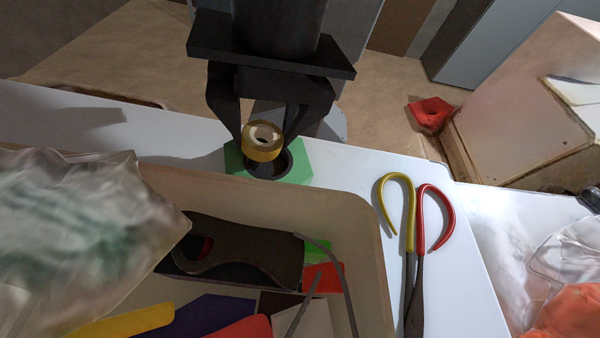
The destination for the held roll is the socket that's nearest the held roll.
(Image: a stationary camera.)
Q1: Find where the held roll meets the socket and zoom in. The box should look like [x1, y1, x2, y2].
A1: [210, 110, 320, 220]
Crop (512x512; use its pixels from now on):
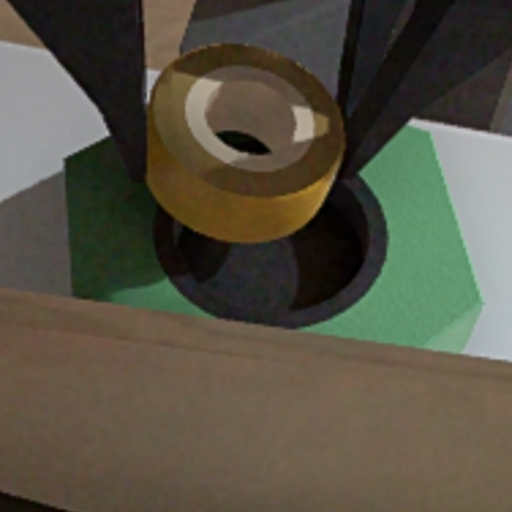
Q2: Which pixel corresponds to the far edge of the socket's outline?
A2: [275, 154]
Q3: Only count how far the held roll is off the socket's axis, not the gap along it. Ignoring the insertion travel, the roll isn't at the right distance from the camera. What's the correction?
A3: Bring it closer to the camera.
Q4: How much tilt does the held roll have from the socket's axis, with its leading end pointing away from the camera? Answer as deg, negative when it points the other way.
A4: +3.3
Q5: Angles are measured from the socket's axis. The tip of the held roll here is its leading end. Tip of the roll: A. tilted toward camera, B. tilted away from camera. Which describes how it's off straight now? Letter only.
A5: B
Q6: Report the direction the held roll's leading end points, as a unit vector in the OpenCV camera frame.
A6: [-0.33, 0.47, 0.82]
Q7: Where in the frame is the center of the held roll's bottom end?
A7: [235, 165]
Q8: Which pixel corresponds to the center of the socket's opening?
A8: [273, 229]
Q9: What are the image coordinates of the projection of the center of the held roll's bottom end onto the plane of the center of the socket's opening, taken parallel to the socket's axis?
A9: [235, 180]
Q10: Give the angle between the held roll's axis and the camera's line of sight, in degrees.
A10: 36.4°
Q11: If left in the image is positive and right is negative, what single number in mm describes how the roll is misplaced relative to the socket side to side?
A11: +9 mm
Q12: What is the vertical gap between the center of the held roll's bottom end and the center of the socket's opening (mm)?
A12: 6 mm
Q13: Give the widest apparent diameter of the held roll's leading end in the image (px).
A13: 190 px
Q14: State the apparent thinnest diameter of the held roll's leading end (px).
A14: 149 px
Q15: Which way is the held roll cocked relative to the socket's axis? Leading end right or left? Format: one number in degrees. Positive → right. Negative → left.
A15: -9.5
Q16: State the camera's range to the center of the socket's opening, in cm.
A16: 22.6 cm
